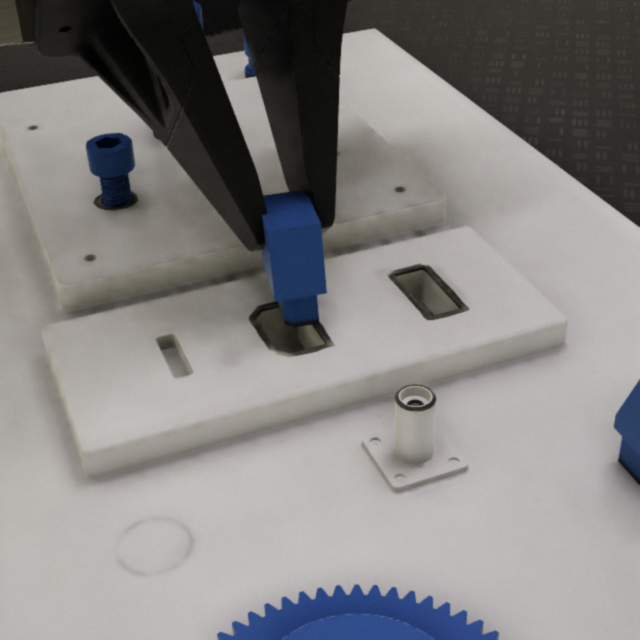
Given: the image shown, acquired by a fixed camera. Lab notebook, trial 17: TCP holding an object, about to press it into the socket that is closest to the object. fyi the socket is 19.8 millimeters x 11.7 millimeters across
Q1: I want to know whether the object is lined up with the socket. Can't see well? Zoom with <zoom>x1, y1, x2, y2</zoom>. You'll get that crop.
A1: <zoom>200, 170, 430, 400</zoom>
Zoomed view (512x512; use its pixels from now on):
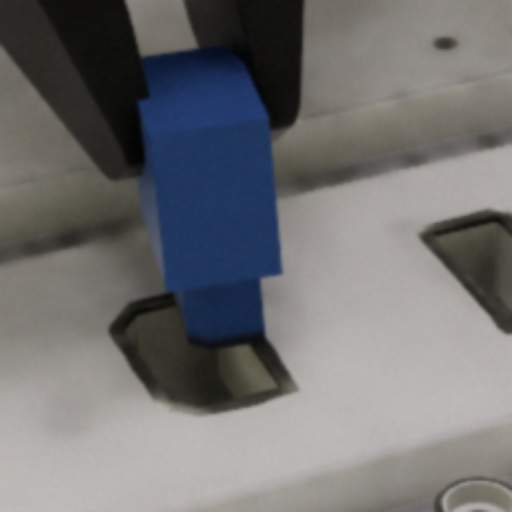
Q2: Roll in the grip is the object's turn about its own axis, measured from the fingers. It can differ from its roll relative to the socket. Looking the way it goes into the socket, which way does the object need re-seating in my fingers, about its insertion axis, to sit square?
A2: Counterclockwise
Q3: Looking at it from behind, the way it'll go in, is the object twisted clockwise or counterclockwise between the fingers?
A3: clockwise
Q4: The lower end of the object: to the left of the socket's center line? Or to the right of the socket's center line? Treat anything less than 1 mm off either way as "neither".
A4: Right
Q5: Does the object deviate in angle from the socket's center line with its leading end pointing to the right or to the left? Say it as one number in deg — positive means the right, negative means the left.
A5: 3
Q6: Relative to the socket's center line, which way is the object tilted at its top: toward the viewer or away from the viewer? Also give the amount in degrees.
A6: Away, 6 degrees
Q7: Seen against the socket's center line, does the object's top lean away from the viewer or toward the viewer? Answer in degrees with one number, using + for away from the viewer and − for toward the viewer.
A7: 6
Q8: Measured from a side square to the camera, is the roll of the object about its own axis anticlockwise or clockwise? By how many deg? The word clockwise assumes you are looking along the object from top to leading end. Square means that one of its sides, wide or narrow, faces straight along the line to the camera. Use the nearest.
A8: Anticlockwise, 6 degrees
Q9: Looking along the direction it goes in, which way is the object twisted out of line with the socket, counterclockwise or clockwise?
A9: It's twisted 11° clockwise out of line.
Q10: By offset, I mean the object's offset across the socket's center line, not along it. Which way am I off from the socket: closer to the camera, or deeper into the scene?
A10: Deeper into the scene.
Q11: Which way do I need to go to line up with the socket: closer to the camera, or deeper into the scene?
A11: Closer to the camera.
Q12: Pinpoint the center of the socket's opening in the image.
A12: (197, 349)
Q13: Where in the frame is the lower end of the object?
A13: (216, 311)
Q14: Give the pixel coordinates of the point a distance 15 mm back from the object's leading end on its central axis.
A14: (203, 185)
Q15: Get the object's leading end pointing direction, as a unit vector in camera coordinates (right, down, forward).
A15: [0.08, 0.88, 0.48]
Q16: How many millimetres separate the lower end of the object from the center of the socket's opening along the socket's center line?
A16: 1.7 mm
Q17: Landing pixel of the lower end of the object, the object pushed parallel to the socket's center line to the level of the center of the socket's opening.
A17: (217, 324)
